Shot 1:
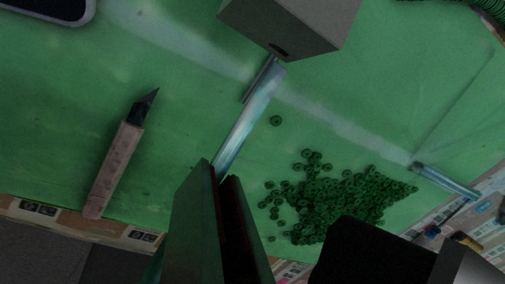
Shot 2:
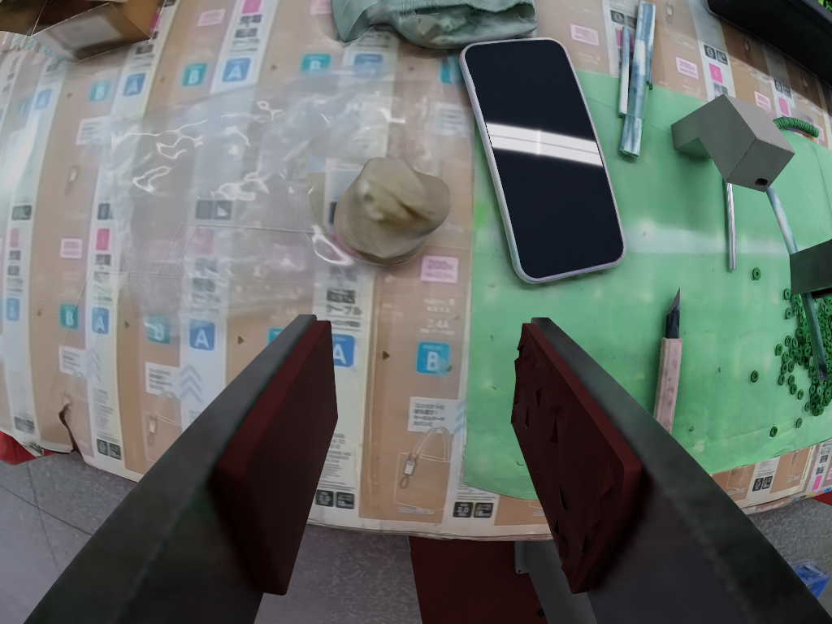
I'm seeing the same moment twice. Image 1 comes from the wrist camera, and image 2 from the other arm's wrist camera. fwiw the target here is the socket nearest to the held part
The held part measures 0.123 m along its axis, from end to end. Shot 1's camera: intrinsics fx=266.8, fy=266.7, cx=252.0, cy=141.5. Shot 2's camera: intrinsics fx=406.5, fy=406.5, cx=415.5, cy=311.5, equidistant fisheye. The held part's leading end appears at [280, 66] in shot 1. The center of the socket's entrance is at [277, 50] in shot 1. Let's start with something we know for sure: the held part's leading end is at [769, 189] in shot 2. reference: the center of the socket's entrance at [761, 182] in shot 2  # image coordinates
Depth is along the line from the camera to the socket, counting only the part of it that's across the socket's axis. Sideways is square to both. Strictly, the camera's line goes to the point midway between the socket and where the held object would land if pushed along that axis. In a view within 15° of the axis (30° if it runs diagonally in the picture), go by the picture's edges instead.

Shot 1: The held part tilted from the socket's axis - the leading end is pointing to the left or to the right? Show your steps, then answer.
Leading end at [280, 66]
50 mm back along its center line: [223, 158]
If it were straight, that would be at [237, 166]
The difference has a component of 15.5 px to the left
At about 2.21 px/mm, that's 15.5 / 2.21 = 7.0 mm
Its back end leans asin(7.0 / 50) = 8° that way, so its leading end points to the right
Answer: Right
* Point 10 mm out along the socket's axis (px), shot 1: [269, 69]
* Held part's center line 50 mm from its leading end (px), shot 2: [794, 255]
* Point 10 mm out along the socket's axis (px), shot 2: [768, 194]
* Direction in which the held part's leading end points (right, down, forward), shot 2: [0.14, -0.90, 0.41]
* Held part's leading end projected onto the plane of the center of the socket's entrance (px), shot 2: [765, 182]
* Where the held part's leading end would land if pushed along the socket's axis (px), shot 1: [285, 54]
